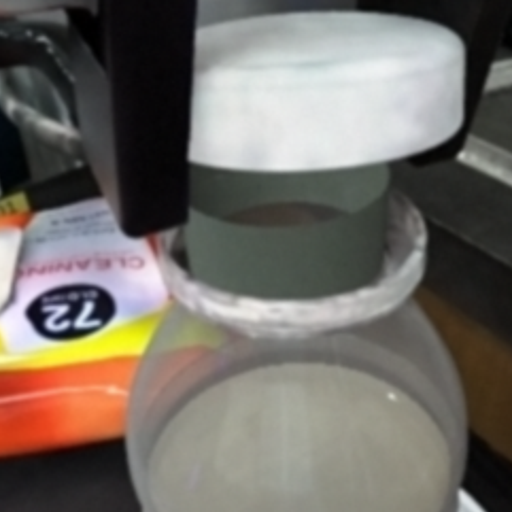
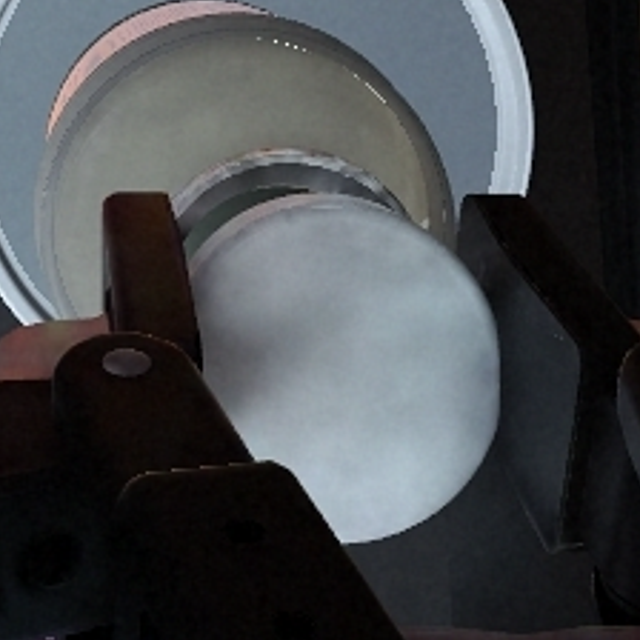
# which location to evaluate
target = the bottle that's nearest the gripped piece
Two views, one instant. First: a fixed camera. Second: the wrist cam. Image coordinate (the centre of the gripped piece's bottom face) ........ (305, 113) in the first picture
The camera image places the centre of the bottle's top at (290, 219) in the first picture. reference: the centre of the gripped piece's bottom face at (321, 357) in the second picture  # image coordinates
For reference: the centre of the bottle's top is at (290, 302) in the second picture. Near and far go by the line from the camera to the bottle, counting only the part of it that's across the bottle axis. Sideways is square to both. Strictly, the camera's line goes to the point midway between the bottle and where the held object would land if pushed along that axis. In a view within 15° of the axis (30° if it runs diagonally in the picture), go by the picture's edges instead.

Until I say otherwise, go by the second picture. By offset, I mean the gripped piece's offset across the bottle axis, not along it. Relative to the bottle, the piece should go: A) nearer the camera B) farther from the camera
A
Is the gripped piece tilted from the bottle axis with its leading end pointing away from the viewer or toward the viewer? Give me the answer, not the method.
Away
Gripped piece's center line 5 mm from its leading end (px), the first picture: (303, 71)
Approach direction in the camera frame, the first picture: [0.01, 0.75, 0.66]
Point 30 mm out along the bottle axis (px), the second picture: (333, 375)
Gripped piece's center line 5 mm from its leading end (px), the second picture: (328, 367)
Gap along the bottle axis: 15 mm
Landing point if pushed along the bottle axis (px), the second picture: (301, 321)
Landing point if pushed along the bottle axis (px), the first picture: (308, 224)
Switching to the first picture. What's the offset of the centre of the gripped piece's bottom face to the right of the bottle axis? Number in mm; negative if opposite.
2
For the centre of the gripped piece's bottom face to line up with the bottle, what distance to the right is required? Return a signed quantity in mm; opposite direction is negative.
-2
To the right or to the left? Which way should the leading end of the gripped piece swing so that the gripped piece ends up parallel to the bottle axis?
Left
